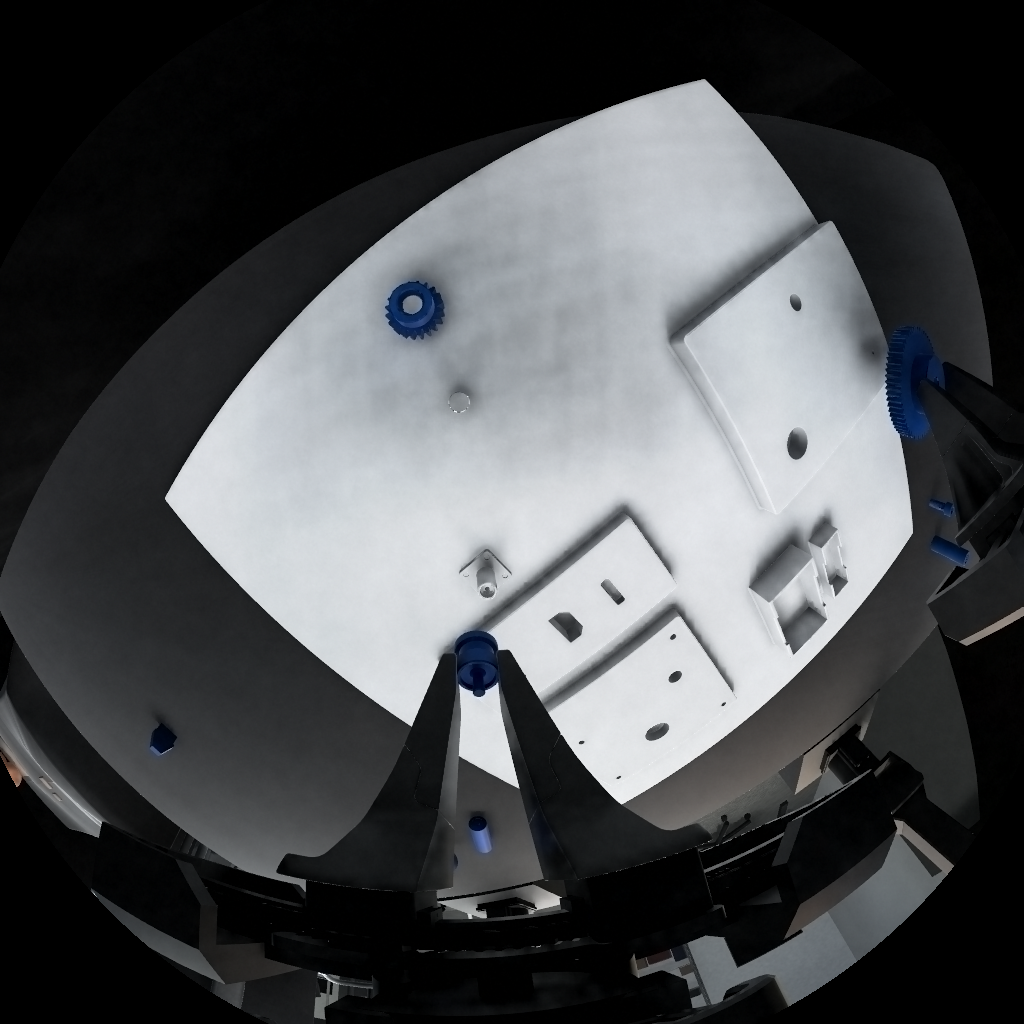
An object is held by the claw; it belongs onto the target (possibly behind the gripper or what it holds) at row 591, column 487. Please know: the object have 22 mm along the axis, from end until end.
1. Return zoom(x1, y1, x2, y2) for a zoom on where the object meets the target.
zoom(390, 520, 570, 700)
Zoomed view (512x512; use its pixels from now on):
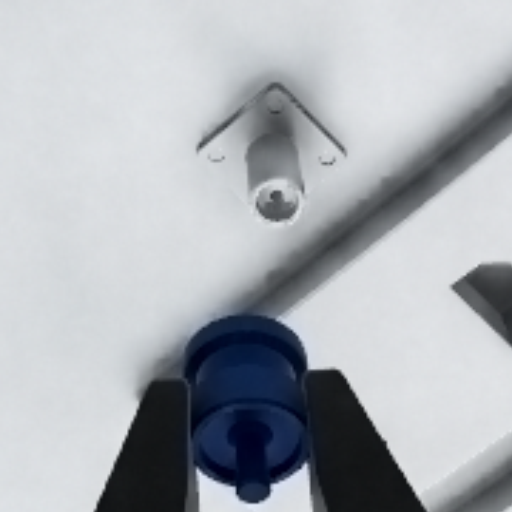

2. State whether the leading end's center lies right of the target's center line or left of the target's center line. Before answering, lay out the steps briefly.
Leading end at x=244, y=361, target at x=277, y=202
Gap along the axis ≈ 36.9 mm
Pushed straight on, it lands at x=236, y=210
Its miss has a component of 41.8 px left
Scale that way ≈ 6.87 px/mm
Offset = 41.8 / 6.87 = 6.1 mm
Final answer: Left

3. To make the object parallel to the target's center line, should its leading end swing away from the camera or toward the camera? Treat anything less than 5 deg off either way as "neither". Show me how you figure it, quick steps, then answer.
If it were straight, the object would be seen about 37° from end-on
It's seen about 38° from end-on
Its tail end leans 38 - 37 = 1° away from the camera, so its leading end points toward the camera
Final answer: neither

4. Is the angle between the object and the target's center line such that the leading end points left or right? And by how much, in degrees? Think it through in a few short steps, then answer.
Leading end at x=244, y=361
20 mm back along its center line: x=252, y=479
If it were straight, that would be at x=251, y=475
The difference has a component of 0.3 px right
At about 9.84 px/mm, that's 0.3 / 9.84 = 0.0 mm
Its tail end leans asin(0.0 / 20) = 0° that way
Final answer: 0 deg

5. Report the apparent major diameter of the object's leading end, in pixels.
124 px

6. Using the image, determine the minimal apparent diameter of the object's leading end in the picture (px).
96 px

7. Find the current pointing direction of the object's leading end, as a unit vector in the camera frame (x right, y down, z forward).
[-0.12, -0.32, 0.94]

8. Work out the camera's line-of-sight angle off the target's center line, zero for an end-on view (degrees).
29 deg

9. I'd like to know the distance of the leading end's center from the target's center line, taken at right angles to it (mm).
6.1 mm
